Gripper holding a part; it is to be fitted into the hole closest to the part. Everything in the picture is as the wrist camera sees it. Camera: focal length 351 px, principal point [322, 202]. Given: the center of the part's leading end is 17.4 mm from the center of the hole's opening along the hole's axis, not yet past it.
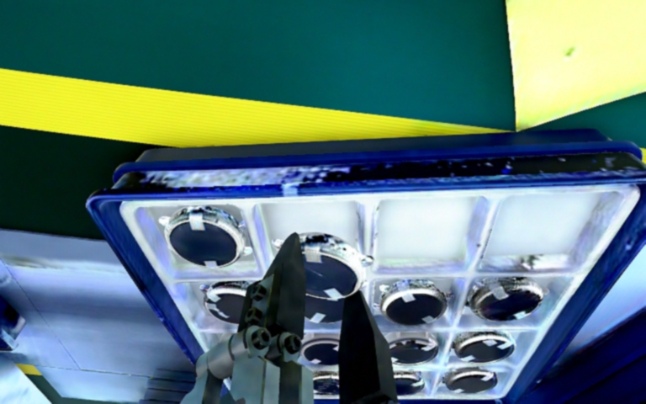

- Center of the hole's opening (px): [310, 241]
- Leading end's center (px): [323, 257]
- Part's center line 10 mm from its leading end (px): [319, 273]
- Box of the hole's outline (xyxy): [249, 200, 362, 273]
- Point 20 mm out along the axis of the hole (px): [308, 269]
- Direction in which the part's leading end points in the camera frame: [0.19, -0.69, 0.69]
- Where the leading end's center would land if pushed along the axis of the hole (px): [324, 232]
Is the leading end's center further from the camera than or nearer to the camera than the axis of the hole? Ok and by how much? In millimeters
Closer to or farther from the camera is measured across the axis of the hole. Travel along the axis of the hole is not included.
Nearer, 7.6 mm
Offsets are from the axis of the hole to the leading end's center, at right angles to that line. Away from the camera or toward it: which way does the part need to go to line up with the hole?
away
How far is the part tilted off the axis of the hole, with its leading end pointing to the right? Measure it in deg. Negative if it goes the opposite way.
+8
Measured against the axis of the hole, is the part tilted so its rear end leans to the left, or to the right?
Left
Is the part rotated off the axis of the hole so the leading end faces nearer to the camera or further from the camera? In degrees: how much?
Nearer, 4 degrees
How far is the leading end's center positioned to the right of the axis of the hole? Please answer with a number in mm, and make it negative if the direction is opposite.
+7.3
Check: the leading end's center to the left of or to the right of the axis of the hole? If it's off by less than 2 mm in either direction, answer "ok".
Right
